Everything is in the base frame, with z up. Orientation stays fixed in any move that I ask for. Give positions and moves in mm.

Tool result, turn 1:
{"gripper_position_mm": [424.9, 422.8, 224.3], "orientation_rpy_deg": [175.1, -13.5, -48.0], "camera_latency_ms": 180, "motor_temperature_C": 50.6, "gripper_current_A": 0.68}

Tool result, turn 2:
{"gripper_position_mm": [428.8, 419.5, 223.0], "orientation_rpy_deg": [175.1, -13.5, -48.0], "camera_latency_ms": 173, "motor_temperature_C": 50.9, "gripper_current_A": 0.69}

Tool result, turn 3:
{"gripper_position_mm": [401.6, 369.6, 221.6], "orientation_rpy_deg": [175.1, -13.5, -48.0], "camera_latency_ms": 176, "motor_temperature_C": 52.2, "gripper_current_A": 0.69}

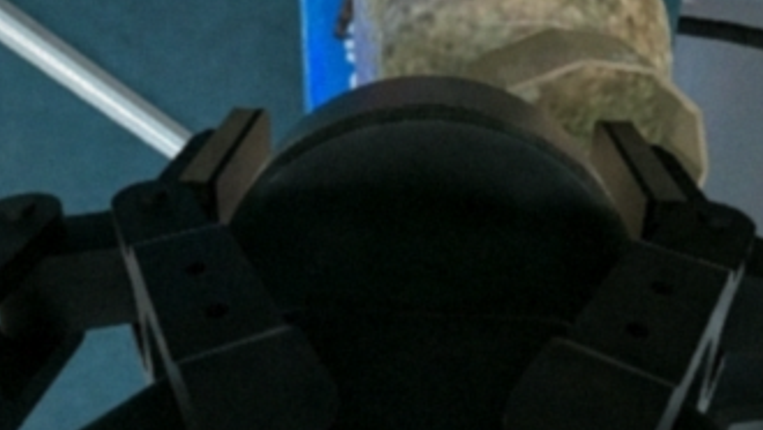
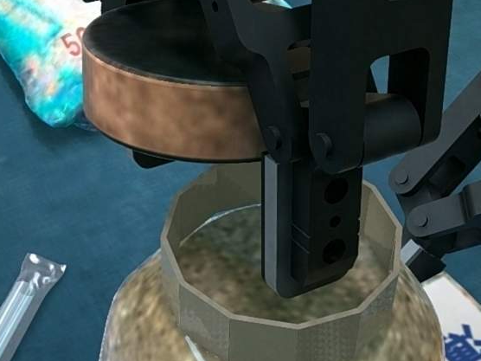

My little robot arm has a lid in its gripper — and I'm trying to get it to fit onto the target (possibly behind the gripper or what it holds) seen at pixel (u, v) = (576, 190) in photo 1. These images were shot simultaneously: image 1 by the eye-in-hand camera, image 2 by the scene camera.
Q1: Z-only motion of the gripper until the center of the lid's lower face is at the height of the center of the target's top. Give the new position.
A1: [401.6, 369.6, 207.9]
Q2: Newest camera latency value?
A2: 176 ms
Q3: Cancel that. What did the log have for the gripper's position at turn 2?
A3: [428.8, 419.5, 223.0]
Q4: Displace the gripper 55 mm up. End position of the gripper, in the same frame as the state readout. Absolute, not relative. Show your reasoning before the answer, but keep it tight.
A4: Now at [401.6, 369.6, 221.6]
Move by [0.0, 0.0, 55.0]
x: 401.6 + 0.0 = 401.6
y: 369.6 + 0.0 = 369.6
z: 221.6 + 55.0 = 276.6
Answer: [401.6, 369.6, 276.6]
